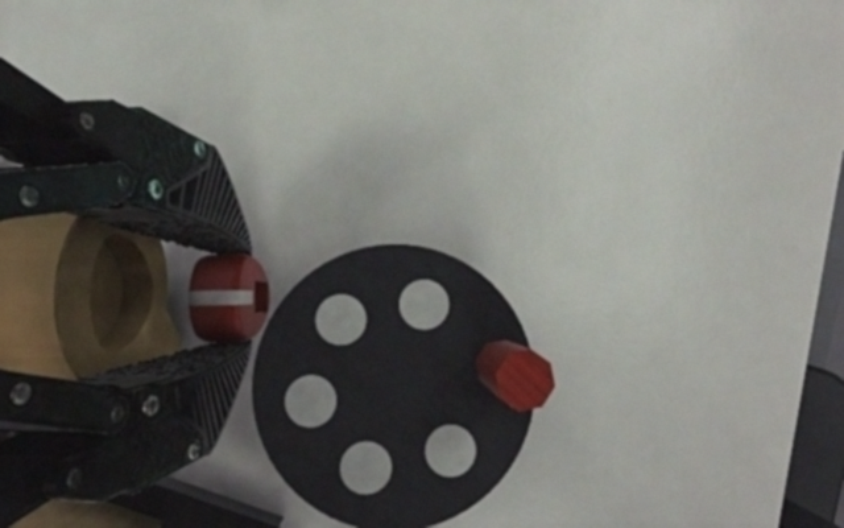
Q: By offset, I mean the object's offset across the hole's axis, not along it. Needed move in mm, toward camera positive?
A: 24.9 mm
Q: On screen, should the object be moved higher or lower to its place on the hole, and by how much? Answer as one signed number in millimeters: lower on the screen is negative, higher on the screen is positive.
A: +2.0 mm
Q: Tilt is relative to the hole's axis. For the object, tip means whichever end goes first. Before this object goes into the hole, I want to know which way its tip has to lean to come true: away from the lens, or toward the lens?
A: Toward the lens
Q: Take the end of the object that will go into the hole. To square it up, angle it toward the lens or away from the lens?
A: Toward the lens
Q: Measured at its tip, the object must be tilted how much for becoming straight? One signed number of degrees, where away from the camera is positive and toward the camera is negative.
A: -6°
